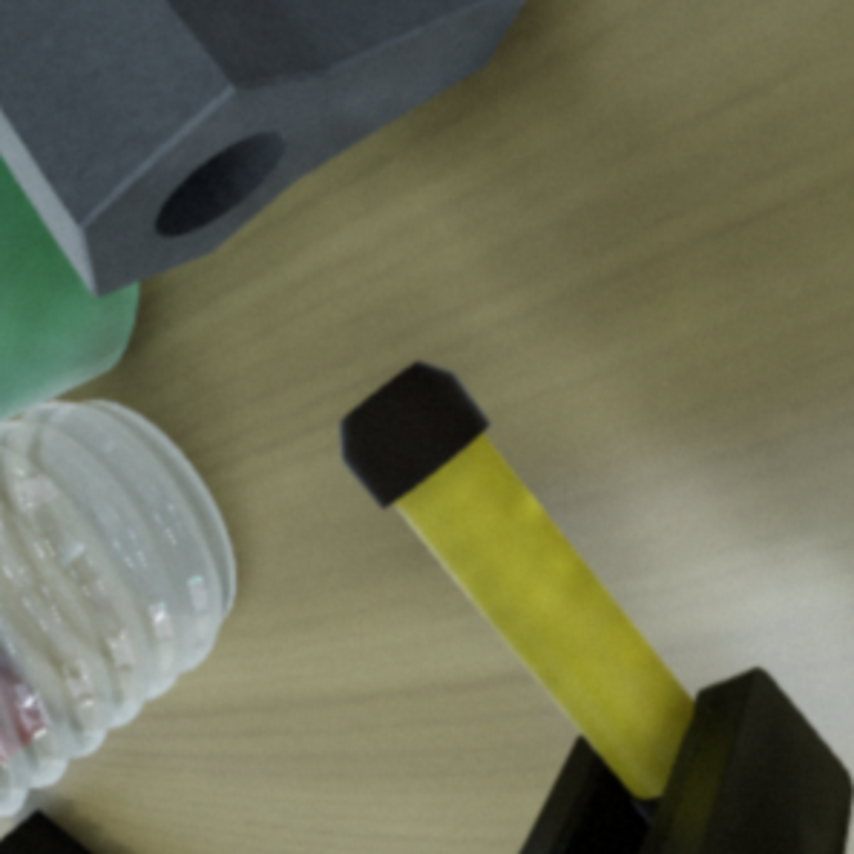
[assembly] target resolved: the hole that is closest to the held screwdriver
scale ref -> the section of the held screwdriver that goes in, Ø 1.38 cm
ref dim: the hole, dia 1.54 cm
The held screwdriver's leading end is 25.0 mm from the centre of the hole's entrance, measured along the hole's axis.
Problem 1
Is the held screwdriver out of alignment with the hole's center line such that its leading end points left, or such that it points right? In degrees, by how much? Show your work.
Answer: Leading end at (378, 392)
30 mm back along its center line: (565, 627)
If it were straight, that would be at (563, 629)
The difference has a component of 2.7 px right
At about 10.01 px/mm, that's 2.7 / 10.01 = 0.3 mm
Its rear end leans asin(0.3 / 30) = 1° that way, so its leading end points left
Answer: left, 1 deg
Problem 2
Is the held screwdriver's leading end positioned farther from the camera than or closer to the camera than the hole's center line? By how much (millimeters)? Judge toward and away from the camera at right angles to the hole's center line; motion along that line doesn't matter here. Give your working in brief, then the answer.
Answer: Leading end at (378, 392), hole at (221, 186)
Gap along the axis ≈ 25.0 mm
Pushed straight in, it lands at (229, 196)
Its miss has a component of 13.0 px farther from the camera
Scale that way ≈ 3.27 px/mm
Offset = 13.0 / 3.27 = 4.0 mm
Answer: farther, 4.0 mm
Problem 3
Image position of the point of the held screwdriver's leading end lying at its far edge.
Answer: (379, 394)
